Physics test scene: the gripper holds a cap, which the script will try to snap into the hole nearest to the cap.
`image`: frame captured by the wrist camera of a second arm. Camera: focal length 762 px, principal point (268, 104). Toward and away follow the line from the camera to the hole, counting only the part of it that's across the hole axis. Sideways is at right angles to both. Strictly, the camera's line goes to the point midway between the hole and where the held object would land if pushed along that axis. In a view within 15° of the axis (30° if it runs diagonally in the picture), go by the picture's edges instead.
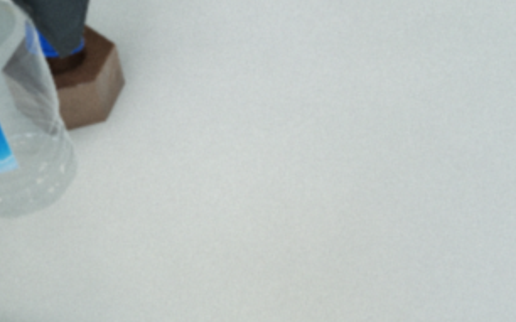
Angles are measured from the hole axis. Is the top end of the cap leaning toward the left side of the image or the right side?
Right side
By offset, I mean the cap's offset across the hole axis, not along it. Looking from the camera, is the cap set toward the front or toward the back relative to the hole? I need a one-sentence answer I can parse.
It is set toward the front.
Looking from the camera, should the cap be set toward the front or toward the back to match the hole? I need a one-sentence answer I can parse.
It should be set toward the back.
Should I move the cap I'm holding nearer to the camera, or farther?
I should move it farther.
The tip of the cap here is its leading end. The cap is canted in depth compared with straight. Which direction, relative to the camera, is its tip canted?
Toward the camera
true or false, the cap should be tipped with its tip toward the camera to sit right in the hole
false
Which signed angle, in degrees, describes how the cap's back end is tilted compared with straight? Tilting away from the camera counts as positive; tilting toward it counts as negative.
+15.0°
